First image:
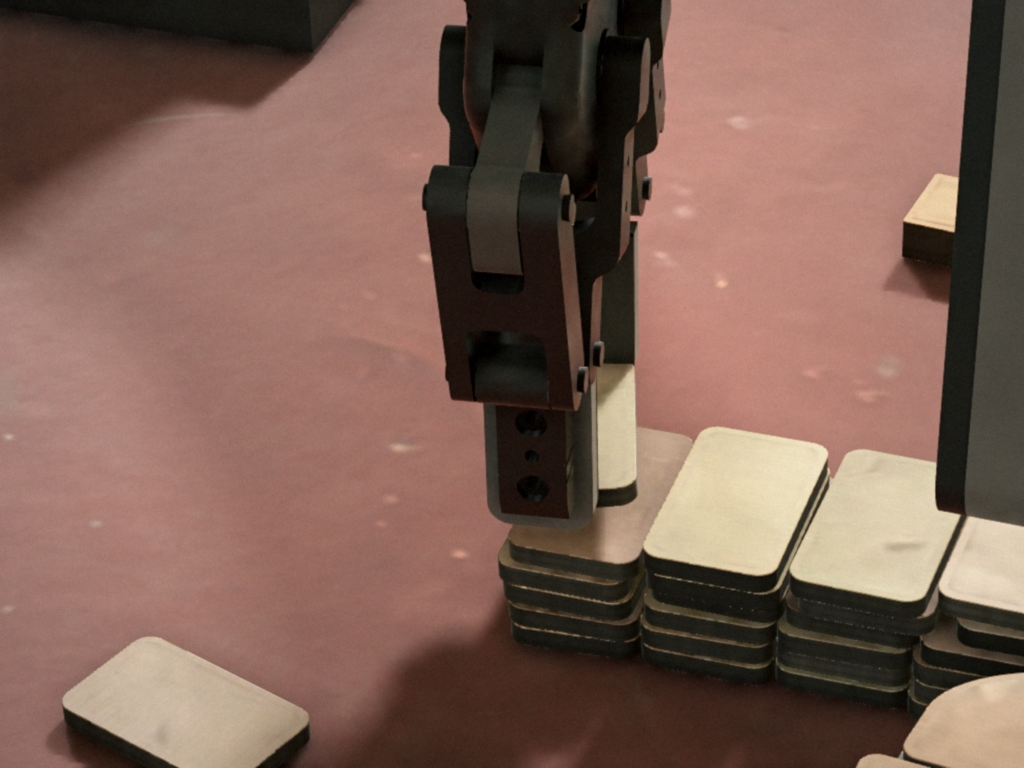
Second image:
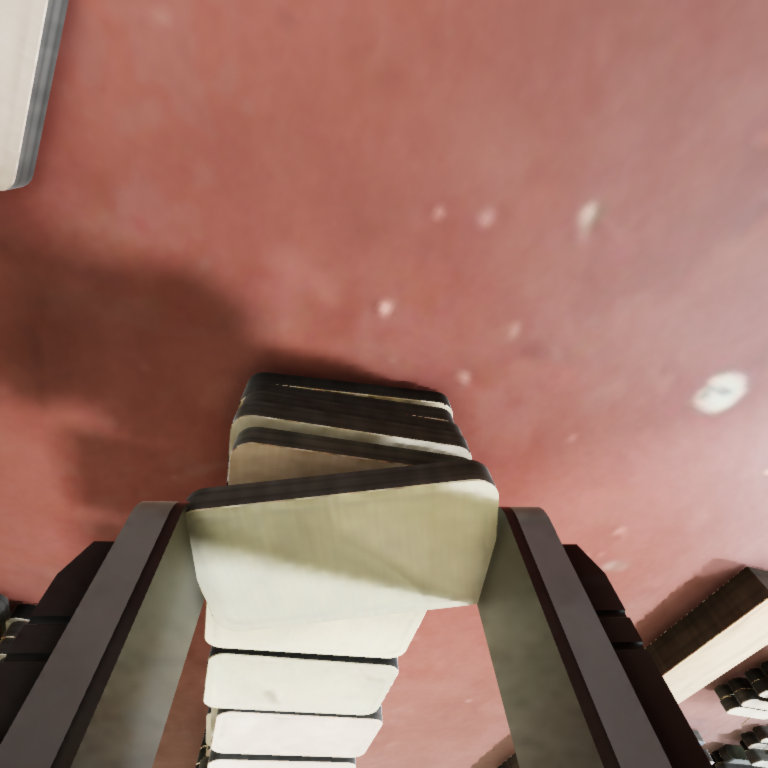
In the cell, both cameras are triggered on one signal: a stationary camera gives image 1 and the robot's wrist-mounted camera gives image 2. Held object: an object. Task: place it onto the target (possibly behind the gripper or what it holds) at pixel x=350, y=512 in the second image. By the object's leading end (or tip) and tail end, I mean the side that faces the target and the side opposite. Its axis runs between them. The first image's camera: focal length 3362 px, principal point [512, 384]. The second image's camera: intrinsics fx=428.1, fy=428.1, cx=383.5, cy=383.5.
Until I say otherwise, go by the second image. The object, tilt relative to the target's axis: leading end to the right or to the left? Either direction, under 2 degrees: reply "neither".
neither

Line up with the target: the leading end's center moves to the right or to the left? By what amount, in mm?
0 mm

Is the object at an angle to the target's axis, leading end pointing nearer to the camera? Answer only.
no

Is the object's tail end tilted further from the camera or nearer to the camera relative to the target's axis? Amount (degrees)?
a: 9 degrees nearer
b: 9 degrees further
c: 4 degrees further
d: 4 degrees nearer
d

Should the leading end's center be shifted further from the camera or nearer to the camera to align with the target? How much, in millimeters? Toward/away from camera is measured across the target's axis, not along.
further, 7 mm

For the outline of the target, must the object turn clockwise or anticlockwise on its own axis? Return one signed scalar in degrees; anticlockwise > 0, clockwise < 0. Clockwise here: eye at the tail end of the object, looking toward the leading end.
-18
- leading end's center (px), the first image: [569, 443]
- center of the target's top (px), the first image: [602, 488]
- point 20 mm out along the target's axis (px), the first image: [600, 412]
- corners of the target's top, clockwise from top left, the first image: [572, 414], [699, 436], [633, 567], [501, 543]
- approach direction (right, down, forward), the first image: [0.03, 0.82, 0.57]
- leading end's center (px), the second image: [347, 539]
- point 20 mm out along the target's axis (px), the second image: [349, 610]
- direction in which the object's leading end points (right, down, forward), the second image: [-0.07, -0.47, 0.88]
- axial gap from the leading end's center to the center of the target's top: 12 mm
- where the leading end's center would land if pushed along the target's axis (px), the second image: [348, 487]
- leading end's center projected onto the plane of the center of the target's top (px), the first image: [570, 487]

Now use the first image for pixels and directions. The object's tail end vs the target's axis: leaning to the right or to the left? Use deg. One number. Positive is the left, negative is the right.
4

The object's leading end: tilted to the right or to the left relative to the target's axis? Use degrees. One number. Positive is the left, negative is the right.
-4
